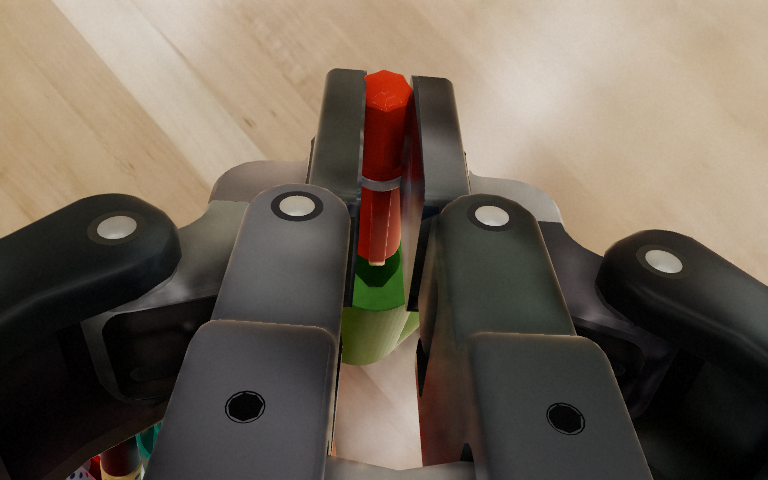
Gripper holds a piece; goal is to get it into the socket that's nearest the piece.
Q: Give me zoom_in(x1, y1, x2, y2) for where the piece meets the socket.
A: zoom_in(230, 80, 500, 350)
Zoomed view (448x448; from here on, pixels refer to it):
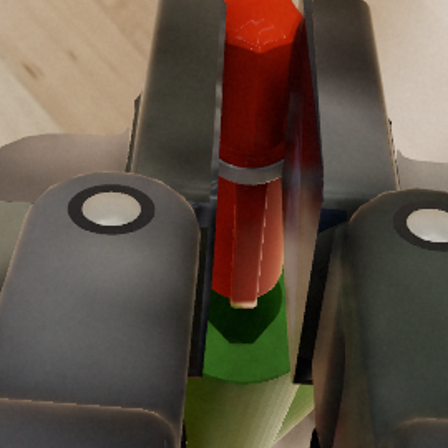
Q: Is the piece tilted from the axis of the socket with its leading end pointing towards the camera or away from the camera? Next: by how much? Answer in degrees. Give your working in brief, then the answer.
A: If it were straight, the piece would be seen about 28° from end-on
It's seen about 27° from end-on
Its back end leans 28 - 27 = 1° towards the camera, so its leading end points away from the camera
So: 1° away
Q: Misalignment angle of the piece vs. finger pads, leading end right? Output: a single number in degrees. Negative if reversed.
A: +2
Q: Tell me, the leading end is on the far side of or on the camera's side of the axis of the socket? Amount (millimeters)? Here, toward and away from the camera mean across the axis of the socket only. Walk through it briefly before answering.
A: Leading end at x=241, y=268, socket at x=239, y=299
Gap along the axis ≈ 18.5 mm
Pushed straight in, it lands at x=227, y=324
Its miss has a component of 27.0 px towards the camera
Scale that way ≈ 5.84 px/mm
Offset = 27.0 / 5.84 = 4.6 mm
So: 4.6 mm to the camera's side
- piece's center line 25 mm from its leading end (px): x=248, y=171
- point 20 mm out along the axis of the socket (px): x=255, y=237
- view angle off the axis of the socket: 26°
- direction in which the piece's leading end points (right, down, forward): [-0.04, 0.46, 0.89]
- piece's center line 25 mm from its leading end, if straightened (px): x=265, y=172
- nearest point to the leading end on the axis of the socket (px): x=254, y=242
